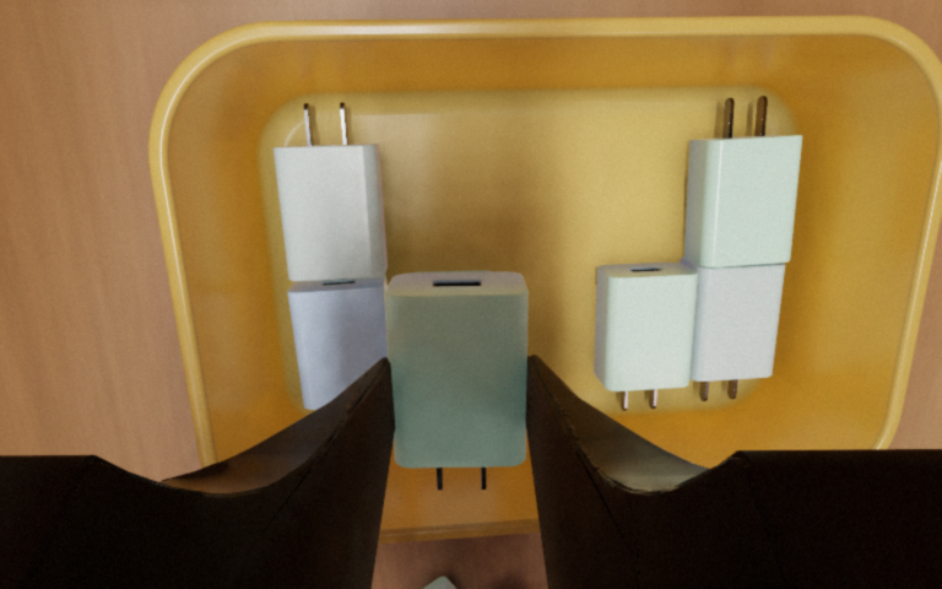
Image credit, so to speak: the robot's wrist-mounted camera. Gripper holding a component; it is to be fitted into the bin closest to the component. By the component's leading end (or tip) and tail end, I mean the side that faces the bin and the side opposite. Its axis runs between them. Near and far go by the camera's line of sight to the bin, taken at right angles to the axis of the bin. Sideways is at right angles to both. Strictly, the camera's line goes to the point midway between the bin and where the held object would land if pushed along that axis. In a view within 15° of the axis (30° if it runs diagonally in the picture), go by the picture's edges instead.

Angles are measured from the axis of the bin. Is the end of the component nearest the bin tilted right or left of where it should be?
right
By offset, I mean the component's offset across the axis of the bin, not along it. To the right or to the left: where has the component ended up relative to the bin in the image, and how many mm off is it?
To the left, 35.5 mm
